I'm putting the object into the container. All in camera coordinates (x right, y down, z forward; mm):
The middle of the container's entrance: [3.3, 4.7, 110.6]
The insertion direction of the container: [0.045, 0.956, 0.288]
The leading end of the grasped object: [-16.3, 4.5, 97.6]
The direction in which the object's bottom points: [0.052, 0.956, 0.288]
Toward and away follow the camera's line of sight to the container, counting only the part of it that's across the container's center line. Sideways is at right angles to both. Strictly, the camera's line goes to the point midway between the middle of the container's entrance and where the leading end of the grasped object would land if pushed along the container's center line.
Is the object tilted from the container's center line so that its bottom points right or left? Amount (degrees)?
0 degrees
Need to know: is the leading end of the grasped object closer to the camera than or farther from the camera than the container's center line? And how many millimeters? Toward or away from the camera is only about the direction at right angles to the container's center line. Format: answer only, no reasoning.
10.8 mm closer
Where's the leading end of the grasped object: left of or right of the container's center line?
left
